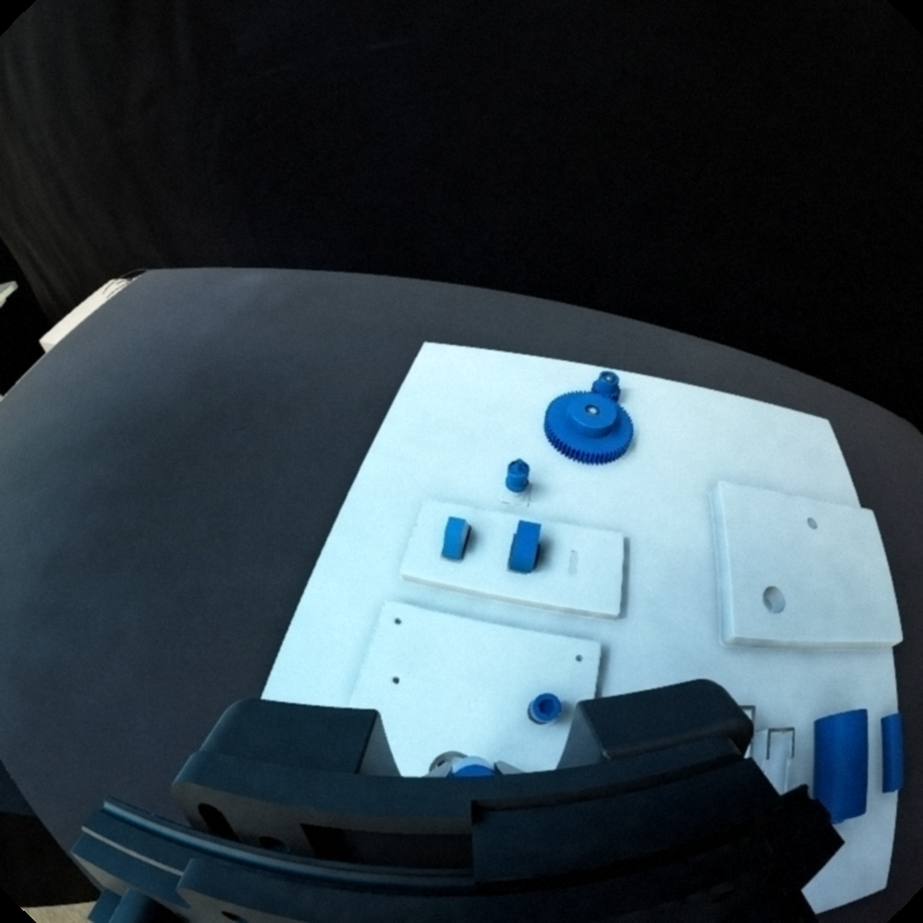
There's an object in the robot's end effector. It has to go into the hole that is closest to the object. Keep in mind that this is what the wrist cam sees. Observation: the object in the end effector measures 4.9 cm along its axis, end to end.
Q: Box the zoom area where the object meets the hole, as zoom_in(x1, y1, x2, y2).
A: zoom_in(390, 700, 520, 830)
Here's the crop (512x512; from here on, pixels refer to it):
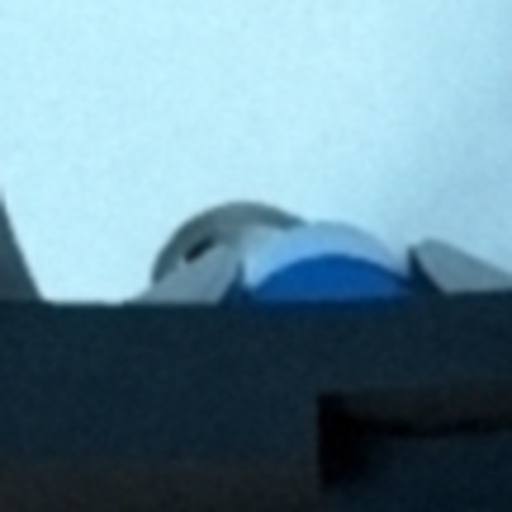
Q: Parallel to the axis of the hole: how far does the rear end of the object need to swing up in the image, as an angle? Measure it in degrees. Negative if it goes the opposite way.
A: 3.7
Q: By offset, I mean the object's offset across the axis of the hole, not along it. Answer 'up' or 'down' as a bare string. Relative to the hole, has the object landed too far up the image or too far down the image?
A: up
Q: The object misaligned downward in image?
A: No
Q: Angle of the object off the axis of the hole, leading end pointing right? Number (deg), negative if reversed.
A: -0.5
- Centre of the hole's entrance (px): (248, 294)
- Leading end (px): (326, 290)
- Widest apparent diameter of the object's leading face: 154 px
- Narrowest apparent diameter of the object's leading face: 138 px
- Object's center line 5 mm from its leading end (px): (326, 295)
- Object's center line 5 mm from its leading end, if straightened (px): (326, 292)
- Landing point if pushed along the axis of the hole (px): (326, 286)
